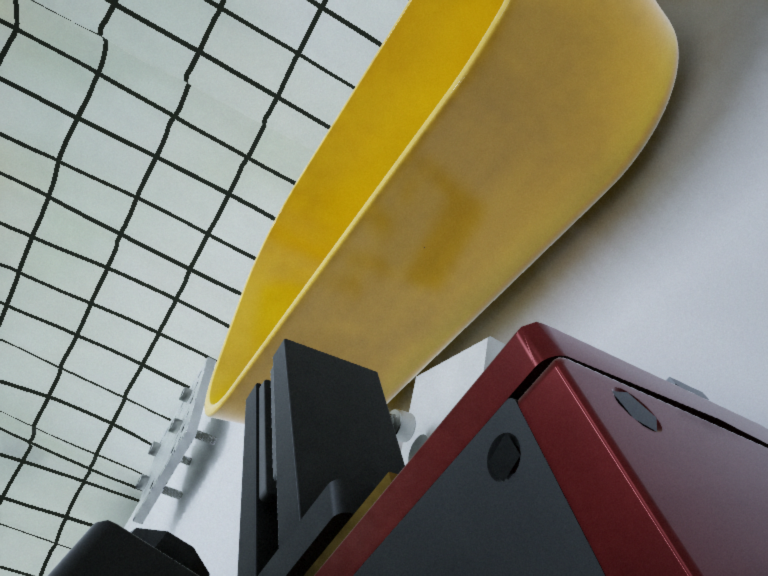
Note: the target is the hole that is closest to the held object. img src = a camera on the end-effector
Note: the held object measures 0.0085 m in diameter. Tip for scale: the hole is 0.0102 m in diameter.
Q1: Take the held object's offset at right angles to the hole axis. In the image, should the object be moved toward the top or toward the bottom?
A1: Bottom
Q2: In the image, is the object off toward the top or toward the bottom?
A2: Top
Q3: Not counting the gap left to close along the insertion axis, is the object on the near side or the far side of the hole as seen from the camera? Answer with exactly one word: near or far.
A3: near
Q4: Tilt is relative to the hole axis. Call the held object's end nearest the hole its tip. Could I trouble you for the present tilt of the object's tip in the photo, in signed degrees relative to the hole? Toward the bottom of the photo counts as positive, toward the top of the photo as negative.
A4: -6°
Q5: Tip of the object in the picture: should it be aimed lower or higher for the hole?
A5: lower
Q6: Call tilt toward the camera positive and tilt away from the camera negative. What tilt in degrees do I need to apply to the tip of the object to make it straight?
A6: +7°
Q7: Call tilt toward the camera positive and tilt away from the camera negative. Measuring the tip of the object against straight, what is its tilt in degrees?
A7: -7°
